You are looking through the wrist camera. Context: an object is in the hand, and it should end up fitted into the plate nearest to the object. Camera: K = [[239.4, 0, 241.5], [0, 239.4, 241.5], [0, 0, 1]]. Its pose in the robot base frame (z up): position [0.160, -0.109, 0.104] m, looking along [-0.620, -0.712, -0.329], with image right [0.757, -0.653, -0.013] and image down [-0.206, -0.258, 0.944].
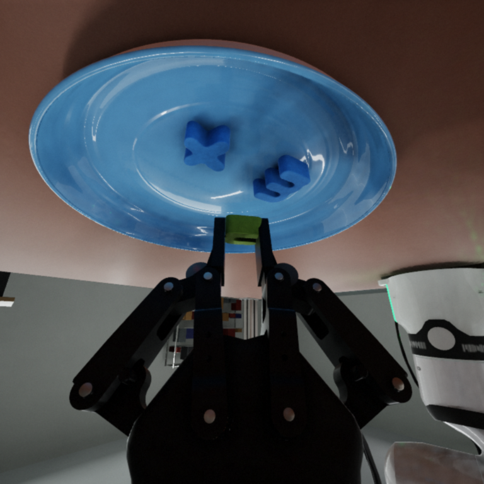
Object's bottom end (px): x=241, y=222
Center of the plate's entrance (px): x=222, y=211
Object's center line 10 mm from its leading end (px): x=241, y=236
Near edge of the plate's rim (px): x=213, y=58
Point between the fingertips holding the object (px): x=240, y=228
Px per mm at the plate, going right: 1.5
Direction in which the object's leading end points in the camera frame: [0.01, -0.95, 0.31]
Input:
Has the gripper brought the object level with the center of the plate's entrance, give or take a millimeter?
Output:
No
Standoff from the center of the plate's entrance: 9 mm
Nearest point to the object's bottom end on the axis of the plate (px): x=221, y=223
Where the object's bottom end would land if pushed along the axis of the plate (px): x=241, y=210
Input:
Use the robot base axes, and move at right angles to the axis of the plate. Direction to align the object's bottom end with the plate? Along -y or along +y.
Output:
+y
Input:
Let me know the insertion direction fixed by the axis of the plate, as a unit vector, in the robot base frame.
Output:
[0.00, 0.00, -1.00]
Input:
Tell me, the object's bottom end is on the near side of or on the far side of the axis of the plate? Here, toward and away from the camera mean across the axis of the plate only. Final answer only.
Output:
Near side
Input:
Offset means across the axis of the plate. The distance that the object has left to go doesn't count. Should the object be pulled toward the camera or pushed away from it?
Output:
pushed
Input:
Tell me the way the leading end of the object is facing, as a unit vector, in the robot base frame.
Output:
[0.01, 0.02, -1.00]
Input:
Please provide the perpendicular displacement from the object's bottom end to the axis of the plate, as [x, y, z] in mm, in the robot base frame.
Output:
[-11.4, 6.9, 0.0]
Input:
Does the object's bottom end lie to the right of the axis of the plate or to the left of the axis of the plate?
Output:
Right
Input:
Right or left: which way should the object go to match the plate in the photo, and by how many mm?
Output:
Left, 13 mm
